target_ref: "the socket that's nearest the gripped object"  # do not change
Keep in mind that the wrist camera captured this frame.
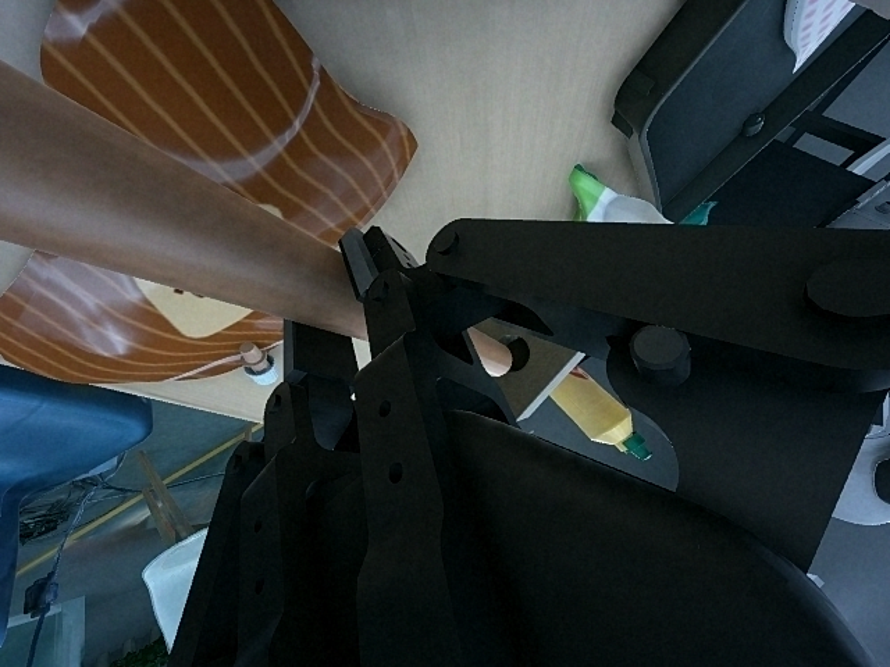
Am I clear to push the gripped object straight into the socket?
Not yet. Swing the gripped object's tail end 5.3° down in the image, pivoting on its leading end. Move the gripped object 7.3 mm up in the image. Then slide it straight in.
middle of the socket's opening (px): (511, 353)
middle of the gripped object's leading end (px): (496, 360)
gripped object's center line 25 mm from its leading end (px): (482, 354)
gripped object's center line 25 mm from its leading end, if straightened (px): (482, 357)
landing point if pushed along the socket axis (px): (507, 361)
